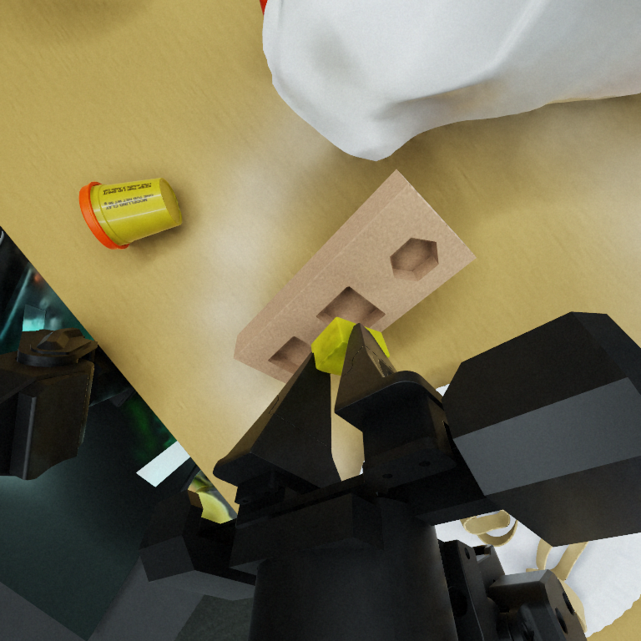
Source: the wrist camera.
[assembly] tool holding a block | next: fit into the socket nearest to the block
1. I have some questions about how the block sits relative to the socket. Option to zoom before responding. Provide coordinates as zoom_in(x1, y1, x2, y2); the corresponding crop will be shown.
zoom_in(270, 270, 410, 410)
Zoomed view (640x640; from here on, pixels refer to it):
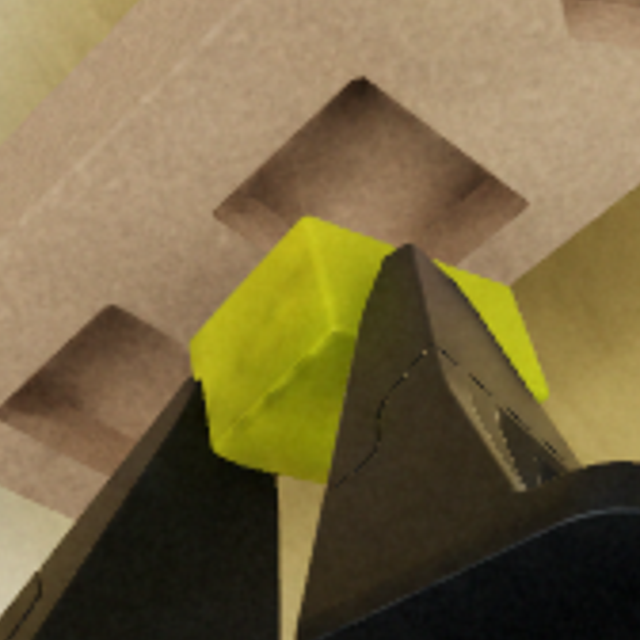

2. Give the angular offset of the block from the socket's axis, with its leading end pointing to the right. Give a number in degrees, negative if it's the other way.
0

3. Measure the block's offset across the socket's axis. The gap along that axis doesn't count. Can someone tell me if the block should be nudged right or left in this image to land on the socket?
It should be nudged right.

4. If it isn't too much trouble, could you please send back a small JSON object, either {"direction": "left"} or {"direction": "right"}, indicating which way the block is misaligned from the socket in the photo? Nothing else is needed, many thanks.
{"direction": "left"}

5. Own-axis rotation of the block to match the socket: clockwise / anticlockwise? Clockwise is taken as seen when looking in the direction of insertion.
Clockwise

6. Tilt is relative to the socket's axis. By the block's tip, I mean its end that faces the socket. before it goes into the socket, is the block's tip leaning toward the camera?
yes

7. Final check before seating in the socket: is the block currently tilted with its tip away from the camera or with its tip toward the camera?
It is tilted with its tip 9° toward the camera.
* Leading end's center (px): [347, 311]
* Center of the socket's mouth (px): [371, 208]
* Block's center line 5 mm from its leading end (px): [353, 343]
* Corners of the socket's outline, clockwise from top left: [206, 213], [359, 73], [533, 203], [381, 325]
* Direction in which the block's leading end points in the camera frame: [-0.11, -0.75, 0.65]
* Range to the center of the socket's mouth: 20.2 cm
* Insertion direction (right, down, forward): [-0.07, -0.65, 0.76]
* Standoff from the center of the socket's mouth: 18.8 mm
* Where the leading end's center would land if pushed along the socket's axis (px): [328, 215]
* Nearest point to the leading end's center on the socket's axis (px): [393, 304]
